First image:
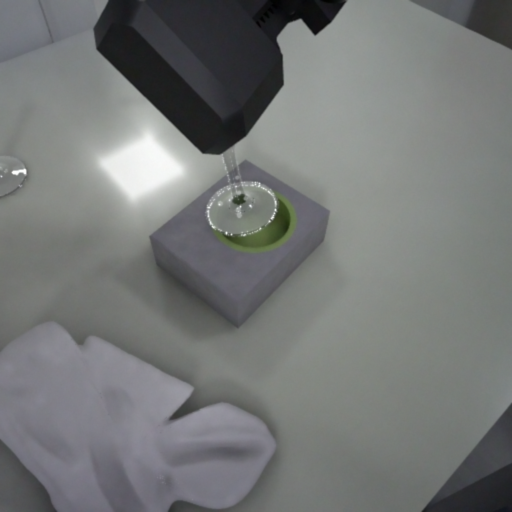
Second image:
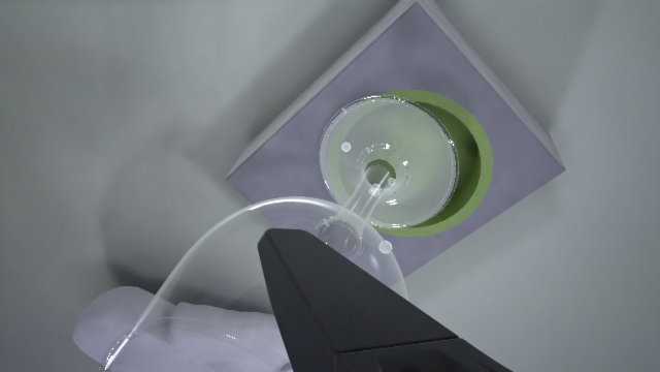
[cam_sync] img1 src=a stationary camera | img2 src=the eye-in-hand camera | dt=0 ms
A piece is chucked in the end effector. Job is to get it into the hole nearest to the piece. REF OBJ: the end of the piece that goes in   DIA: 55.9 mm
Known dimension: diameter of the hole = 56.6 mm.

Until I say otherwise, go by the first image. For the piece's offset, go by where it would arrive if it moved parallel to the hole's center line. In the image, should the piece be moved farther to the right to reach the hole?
Yes
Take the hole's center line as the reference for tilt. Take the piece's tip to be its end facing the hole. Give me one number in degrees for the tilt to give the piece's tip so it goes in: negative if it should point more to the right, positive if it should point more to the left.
+9°
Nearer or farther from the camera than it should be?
farther
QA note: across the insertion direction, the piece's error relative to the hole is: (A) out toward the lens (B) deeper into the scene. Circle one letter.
B
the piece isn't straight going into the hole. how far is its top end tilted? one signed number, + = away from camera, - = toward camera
+4°
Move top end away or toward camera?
toward
